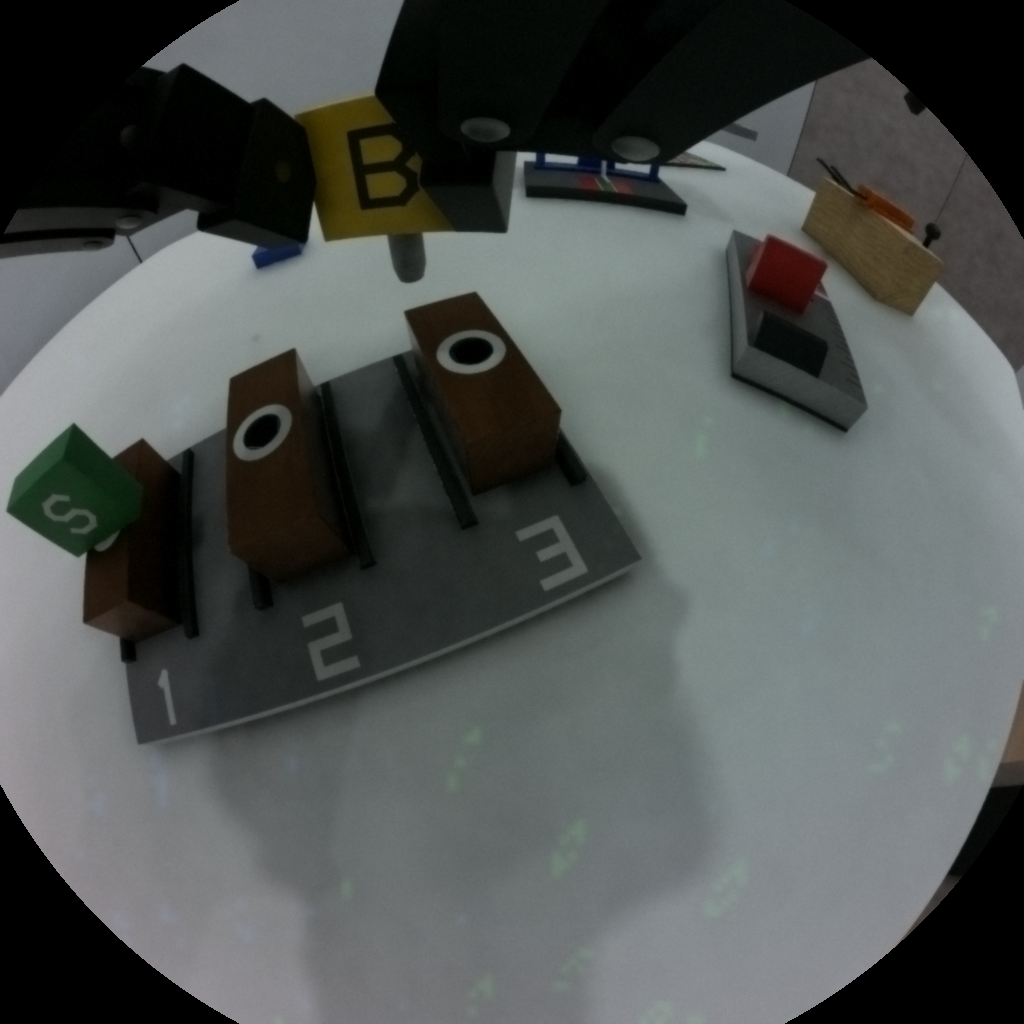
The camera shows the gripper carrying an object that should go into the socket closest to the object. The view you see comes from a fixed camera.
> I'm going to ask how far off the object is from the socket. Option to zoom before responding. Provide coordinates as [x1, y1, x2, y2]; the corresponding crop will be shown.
[300, 110, 580, 390]
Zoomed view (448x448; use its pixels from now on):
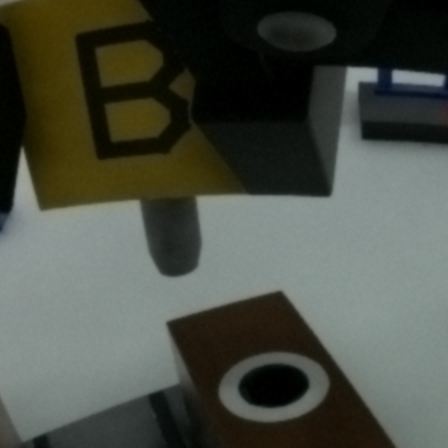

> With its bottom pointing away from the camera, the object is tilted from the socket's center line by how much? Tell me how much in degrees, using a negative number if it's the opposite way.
-1

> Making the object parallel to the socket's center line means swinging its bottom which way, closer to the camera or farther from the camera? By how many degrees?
Farther, 1°

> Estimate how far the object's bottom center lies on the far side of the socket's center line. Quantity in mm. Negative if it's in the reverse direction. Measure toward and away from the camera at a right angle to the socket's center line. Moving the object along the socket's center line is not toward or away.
4.5

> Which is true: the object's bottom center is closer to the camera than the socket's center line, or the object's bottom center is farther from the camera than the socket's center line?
Farther

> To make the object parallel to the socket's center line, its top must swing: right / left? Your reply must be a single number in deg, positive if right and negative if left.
-1

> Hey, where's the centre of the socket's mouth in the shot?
[273, 385]

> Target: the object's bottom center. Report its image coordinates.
[179, 268]

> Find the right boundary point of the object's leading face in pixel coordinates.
[201, 265]

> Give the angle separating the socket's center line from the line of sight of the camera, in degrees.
50°

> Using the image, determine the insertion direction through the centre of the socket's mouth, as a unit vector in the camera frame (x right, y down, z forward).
[0.00, 0.46, 0.89]

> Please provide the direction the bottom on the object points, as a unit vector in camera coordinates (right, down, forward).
[-0.01, 0.47, 0.88]

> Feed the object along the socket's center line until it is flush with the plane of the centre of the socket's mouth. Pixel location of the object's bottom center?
[199, 375]

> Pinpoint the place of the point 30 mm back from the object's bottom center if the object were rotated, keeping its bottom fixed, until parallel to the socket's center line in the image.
[138, 18]

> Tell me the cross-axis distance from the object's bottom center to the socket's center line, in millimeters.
10.3 mm
